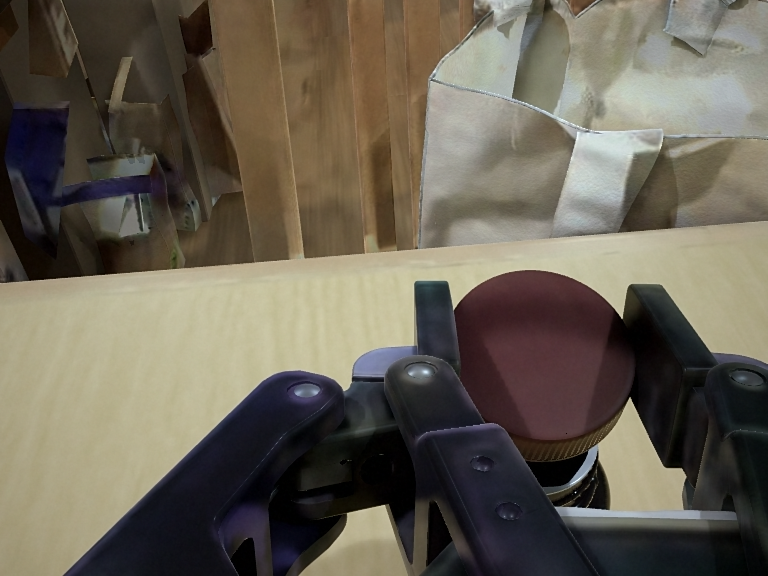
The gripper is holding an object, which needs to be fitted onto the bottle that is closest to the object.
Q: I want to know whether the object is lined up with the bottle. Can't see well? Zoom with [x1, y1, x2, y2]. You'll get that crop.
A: [370, 246, 700, 576]
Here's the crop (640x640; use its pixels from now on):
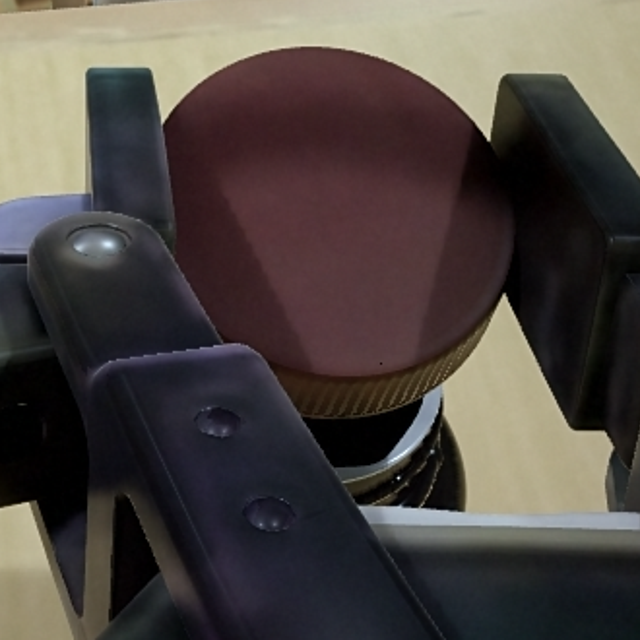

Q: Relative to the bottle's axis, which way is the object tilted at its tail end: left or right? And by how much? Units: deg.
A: 6° right

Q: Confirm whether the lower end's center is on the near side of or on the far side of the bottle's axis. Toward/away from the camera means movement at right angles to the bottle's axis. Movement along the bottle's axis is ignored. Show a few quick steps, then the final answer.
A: Lower end at (313, 242), bottle at (301, 362)
Gap along the axis ≈ 25.6 mm
Pushed straight on, it lands at (297, 380)
Its miss has a component of 18.1 px to the near side
Scale that way ≈ 6.34 px/mm
Offset = 18.1 / 6.34 = 2.9 mm
Answer: Near side

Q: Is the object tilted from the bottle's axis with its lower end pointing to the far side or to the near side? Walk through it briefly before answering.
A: Lower end at (313, 242)
10 mm back along its center line: (328, 203)
If it were straight, that would be at (320, 180)
The difference has a component of 18.3 px to the near side
At about 6.53 px/mm, that's 18.3 / 6.53 = 2.8 mm
Its tail end leans asin(2.8 / 10) = 16° that way, so its lower end points to the far side
Answer: Far side

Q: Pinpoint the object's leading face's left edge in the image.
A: (133, 209)

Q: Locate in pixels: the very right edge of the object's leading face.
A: (498, 276)

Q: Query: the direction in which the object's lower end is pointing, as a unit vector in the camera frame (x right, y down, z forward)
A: [0.00, 0.52, 0.85]
